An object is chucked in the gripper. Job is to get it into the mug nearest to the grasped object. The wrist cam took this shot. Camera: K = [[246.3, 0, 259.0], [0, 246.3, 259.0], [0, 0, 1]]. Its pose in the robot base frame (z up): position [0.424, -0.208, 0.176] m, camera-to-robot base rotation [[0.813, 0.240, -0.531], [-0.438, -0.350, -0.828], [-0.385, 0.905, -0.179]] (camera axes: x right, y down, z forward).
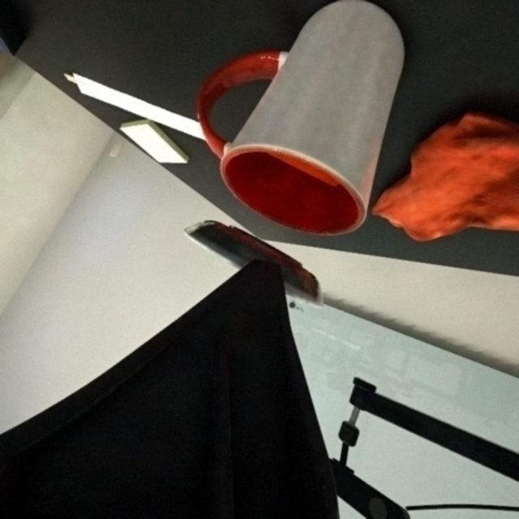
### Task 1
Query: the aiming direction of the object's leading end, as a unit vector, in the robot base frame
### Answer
[0.20, 0.11, -0.97]
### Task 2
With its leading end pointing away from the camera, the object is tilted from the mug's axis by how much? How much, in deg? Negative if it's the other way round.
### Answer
-12
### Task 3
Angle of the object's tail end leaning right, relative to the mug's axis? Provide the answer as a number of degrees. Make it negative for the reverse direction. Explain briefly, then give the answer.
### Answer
Leading end at [266, 245]
10 mm back along its center line: [258, 260]
If it were straight, that would be at [259, 261]
The difference has a component of 1.9 px left
At about 1.76 px/mm, that's 1.9 / 1.76 = 1.1 mm
Its tail end leans asin(1.1 / 10) = 6° that way, so its leading end points right
Answer: -6
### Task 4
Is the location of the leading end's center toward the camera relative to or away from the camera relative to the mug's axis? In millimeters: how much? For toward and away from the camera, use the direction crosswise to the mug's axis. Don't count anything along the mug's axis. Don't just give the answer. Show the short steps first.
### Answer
Leading end at [266, 245], mug at [287, 201]
Gap along the axis ≈ 31.6 mm
Pushed straight in, it lands at [286, 197]
Its miss has a component of 3.1 px toward the camera
Scale that way ≈ 0.74 px/mm
Offset = 3.1 / 0.74 = 4.2 mm
Answer: Toward, 4.2 mm
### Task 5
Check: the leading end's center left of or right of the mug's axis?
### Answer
Left
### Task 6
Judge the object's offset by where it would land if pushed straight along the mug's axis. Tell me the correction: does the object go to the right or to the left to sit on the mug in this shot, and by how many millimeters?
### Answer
To the right, 1.5 millimeters
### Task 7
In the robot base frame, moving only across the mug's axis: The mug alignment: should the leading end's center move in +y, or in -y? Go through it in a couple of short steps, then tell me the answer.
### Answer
Move right ≈ 1.5 mm, along [0.85, -0.53, 0.00]
Move away from the camera ≈ 4.2 mm, along [-0.53, -0.85, 0.00]
y: 1.5 × -0.53 + 4.2 × -0.85 = -4.4 mm
Answer: -y
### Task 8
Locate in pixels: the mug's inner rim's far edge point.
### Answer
[278, 222]
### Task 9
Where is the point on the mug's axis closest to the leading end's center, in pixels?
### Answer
[268, 247]
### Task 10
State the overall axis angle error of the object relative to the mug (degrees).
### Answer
13 degrees
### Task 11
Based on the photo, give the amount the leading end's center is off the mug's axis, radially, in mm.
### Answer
4.4 mm
